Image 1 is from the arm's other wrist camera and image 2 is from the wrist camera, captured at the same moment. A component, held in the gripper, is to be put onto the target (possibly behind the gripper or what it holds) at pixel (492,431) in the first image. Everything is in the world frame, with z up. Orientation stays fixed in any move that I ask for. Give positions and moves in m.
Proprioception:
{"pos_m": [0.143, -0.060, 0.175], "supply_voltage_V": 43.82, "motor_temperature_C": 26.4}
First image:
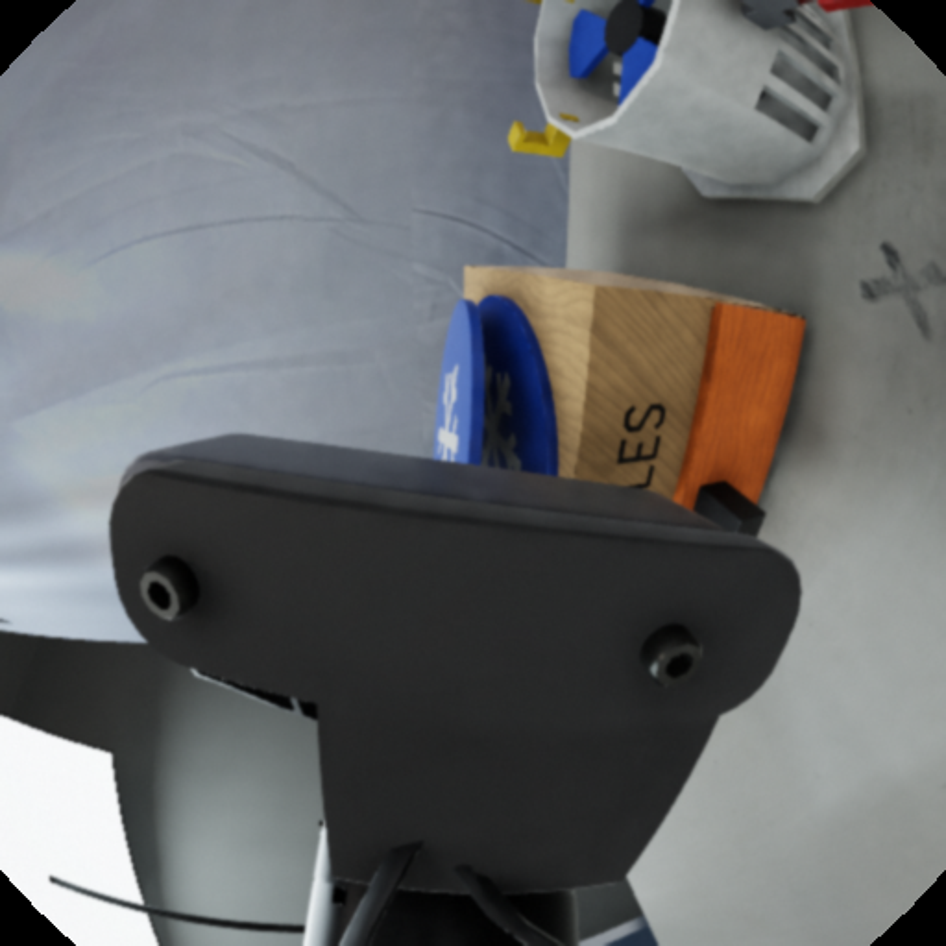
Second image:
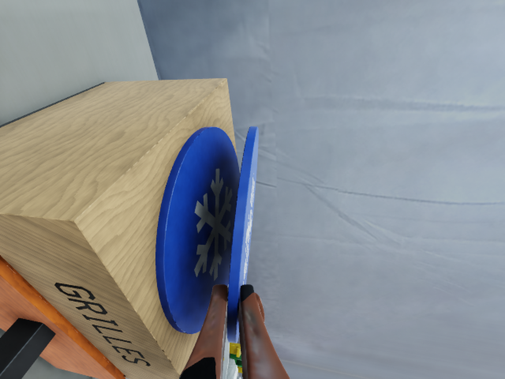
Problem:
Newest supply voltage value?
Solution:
43.82 V
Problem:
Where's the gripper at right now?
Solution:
[0.143, -0.060, 0.175]
